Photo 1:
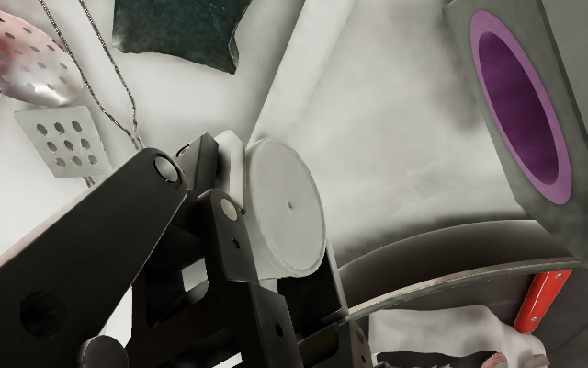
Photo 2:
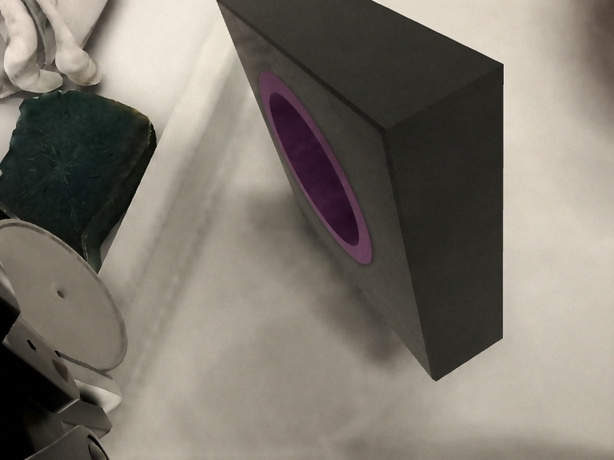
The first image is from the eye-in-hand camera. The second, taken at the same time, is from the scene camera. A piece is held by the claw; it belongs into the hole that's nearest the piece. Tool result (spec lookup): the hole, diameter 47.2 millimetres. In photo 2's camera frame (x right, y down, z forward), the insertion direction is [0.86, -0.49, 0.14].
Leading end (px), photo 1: (293, 203)
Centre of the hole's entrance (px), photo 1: (514, 109)
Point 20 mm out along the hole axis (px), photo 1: (446, 137)
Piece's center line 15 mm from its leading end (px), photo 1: (255, 215)
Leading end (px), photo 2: (64, 291)
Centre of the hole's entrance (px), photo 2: (312, 171)
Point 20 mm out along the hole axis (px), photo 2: (249, 207)
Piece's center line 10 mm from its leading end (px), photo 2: (33, 314)
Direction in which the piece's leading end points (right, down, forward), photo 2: [0.80, -0.59, -0.03]
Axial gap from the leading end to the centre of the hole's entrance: 70.8 mm
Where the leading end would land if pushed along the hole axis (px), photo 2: (306, 157)
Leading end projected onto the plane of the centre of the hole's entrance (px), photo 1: (519, 109)
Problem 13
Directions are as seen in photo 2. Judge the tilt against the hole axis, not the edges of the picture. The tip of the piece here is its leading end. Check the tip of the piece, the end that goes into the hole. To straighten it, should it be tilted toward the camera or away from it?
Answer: Away from it
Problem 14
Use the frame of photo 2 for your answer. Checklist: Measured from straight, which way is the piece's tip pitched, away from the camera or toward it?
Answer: The tip is pitched 9° toward the camera.
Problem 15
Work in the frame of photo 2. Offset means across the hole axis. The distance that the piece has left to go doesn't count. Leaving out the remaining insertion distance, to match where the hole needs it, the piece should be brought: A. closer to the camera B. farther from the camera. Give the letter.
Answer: B
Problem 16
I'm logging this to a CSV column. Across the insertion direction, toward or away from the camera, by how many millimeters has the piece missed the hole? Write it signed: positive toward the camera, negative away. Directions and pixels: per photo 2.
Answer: 2.7
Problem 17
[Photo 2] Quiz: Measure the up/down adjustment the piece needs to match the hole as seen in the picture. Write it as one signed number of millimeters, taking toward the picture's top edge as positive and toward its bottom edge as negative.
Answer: -4.1 mm
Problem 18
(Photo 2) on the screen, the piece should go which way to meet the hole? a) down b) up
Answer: a
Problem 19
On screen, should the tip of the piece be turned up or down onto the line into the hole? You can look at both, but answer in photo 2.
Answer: down
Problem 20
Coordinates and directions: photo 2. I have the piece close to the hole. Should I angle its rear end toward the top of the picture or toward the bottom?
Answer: Top
